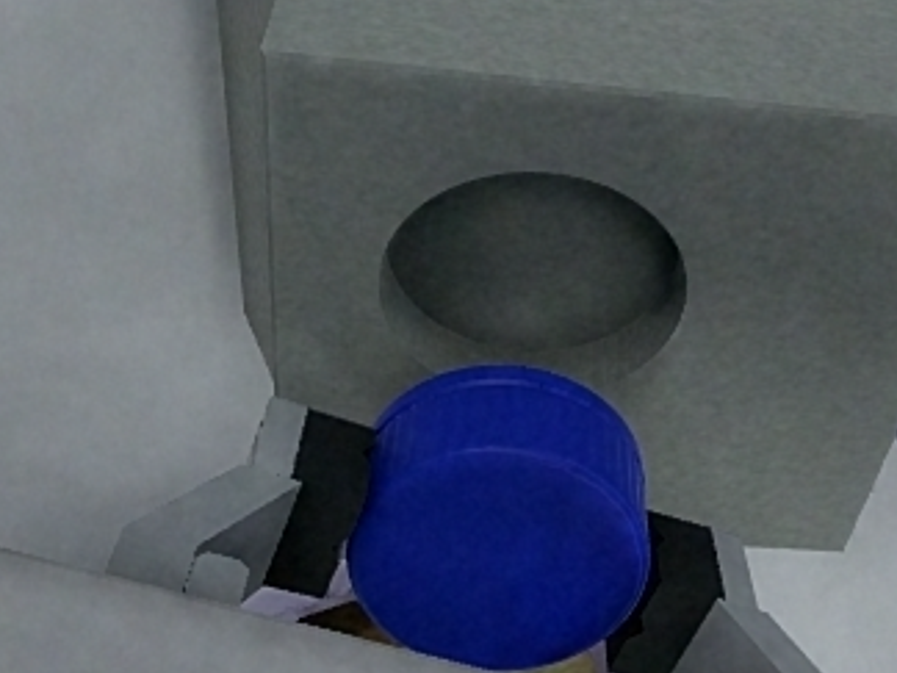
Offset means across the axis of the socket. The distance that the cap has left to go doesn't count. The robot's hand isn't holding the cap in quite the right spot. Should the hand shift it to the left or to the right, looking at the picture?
It should shift it to the right.
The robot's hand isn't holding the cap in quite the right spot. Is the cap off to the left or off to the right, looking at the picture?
It's off to the left.
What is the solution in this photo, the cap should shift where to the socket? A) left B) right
B
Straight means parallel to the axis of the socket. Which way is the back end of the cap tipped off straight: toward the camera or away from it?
The back end is tipped toward the camera.
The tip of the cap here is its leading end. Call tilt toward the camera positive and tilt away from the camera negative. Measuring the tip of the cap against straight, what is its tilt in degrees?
-12°
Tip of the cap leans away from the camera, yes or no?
Yes
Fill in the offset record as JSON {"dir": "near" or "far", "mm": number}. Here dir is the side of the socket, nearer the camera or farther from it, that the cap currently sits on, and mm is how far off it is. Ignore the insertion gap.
{"dir": "far", "mm": 16.9}
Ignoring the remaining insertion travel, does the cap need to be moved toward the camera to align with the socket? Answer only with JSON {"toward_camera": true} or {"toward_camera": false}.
{"toward_camera": true}
